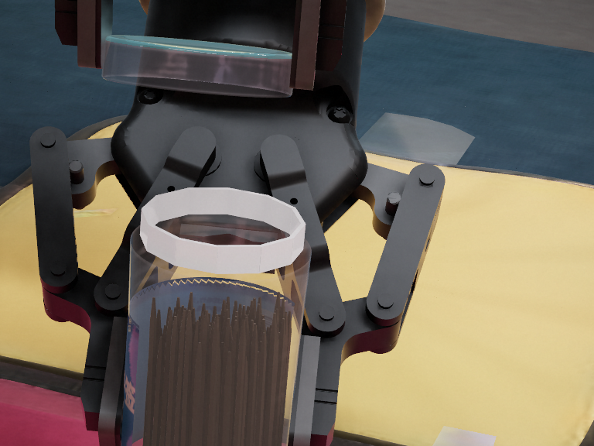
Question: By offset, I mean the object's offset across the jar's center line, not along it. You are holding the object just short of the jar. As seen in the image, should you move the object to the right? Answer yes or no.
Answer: Yes

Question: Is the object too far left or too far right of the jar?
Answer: left

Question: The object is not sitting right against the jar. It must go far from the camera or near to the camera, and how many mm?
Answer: Far from the camera, by 2.8 mm.

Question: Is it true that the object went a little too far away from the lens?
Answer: No

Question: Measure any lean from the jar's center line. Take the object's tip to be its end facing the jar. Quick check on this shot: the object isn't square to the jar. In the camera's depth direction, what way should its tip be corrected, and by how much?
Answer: Away from the camera, 14.6°

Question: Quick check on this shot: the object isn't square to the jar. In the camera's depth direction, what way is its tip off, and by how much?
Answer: Toward the camera, 14.6°
